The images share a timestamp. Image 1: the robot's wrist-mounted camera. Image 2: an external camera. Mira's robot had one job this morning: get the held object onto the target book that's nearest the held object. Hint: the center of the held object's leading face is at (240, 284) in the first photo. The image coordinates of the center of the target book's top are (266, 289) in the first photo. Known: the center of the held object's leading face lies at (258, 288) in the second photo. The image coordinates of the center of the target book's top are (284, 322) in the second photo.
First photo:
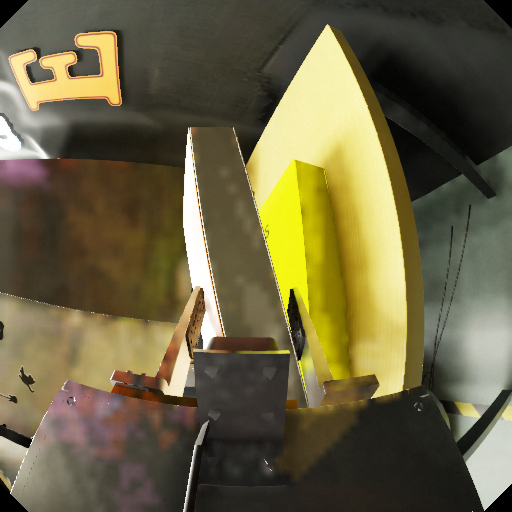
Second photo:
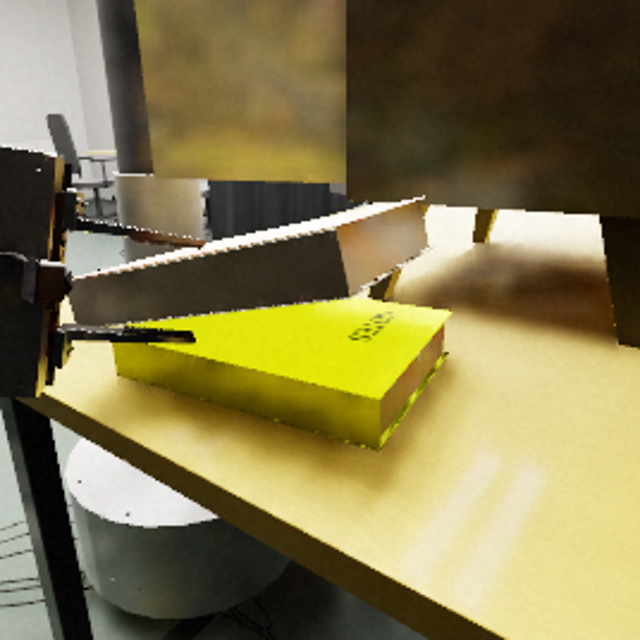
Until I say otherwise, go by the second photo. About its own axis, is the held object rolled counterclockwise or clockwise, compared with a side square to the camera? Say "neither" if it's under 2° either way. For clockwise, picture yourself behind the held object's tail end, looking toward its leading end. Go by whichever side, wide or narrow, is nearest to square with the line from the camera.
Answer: clockwise
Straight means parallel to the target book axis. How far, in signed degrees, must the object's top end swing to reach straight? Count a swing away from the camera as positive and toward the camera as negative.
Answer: -9°
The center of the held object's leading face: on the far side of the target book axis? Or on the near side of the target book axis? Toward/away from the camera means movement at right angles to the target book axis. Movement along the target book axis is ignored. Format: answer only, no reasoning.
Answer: near side
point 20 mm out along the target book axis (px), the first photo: (249, 287)
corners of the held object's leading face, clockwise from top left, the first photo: (234, 127), (315, 430), (247, 389), (210, 220)
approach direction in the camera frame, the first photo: [0.95, 0.12, 0.29]
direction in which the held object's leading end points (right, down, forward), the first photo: [0.93, -0.12, 0.34]
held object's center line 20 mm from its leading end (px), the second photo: (252, 263)
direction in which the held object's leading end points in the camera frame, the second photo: [0.22, 0.96, 0.16]
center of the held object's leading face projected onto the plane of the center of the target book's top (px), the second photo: (260, 332)
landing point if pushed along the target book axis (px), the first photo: (277, 287)
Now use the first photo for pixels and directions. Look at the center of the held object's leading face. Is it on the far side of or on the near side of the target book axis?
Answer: near side
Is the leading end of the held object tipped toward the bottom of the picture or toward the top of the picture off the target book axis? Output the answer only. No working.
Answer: up
